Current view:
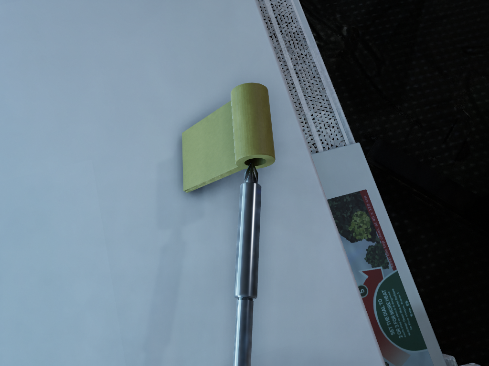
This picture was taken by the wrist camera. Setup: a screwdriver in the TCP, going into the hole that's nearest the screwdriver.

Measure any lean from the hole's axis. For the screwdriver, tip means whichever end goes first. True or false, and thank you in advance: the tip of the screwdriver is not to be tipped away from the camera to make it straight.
True
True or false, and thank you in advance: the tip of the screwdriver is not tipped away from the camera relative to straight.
False
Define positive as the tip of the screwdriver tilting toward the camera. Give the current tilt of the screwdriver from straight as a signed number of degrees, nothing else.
-5
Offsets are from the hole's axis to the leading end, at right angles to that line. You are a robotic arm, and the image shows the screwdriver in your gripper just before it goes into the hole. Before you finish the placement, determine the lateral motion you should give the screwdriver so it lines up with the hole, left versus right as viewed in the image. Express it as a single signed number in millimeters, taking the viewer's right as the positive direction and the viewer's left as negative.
+1.6 mm
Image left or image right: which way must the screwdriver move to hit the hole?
Image right
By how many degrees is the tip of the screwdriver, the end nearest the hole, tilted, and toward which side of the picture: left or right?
7° to the right
